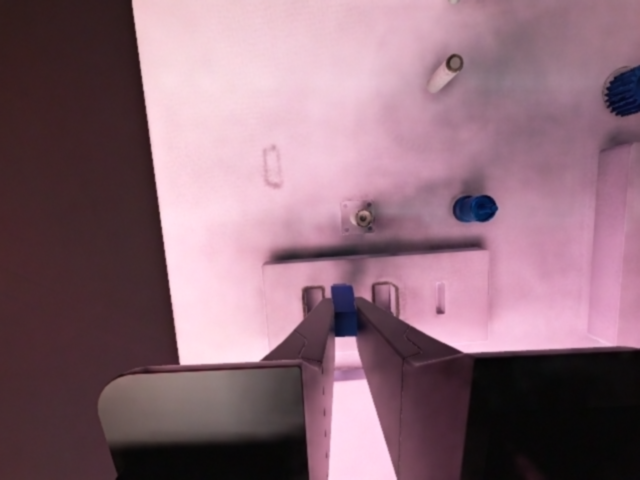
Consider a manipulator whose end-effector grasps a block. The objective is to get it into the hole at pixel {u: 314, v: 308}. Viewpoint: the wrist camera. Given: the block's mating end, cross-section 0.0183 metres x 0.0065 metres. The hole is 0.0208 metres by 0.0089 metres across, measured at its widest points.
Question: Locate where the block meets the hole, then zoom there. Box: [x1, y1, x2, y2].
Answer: [260, 240, 380, 360]
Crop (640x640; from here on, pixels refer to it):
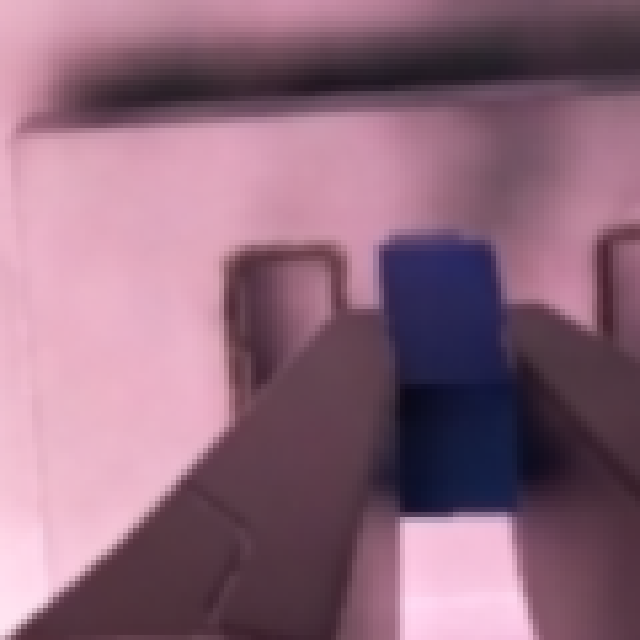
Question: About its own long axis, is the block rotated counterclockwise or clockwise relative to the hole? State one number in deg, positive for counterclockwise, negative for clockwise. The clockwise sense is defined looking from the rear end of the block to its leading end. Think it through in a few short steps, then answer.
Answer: Across its leading end, its midline runs from x=390, y=333 to x=462, y=331
Matched to the hole, that would run from x=390, y=334 to x=462, y=329
So it's rolled about 2° clockwise
Answer: -2
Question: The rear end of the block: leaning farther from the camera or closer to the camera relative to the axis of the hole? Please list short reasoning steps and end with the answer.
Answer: Leading end at x=426, y=332
20 mm back along its center line: x=448, y=416
If it were straight, that would be at x=456, y=425
The difference has a component of 11.1 px closer to the camera
At about 12.68 px/mm, that's 11.1 / 12.68 = 0.9 mm
Its rear end leans asin(0.9 / 20) = 3° that way, so its leading end points farther from the camera
Answer: Closer
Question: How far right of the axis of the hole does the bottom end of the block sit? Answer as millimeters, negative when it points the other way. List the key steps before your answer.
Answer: Leading end at x=426, y=332, hole at x=290, y=364
Gap along the axis ≈ 7.4 mm
Pushed straight in, it lands at x=417, y=304
Its miss has a component of 135.4 px right
Scale that way ≈ 10.43 px/mm
Offset = 135.4 / 10.43 = 13.0 mm
Answer: 13.0
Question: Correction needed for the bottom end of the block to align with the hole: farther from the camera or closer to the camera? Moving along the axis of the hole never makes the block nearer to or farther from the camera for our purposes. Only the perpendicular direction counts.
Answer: Farther
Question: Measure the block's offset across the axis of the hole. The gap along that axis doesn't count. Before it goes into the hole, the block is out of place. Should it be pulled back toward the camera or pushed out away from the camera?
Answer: Pushed out
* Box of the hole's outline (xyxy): [237, 256, 342, 471]
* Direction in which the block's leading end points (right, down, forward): [0.00, -0.07, 1.00]
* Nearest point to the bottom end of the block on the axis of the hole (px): x=291, y=395
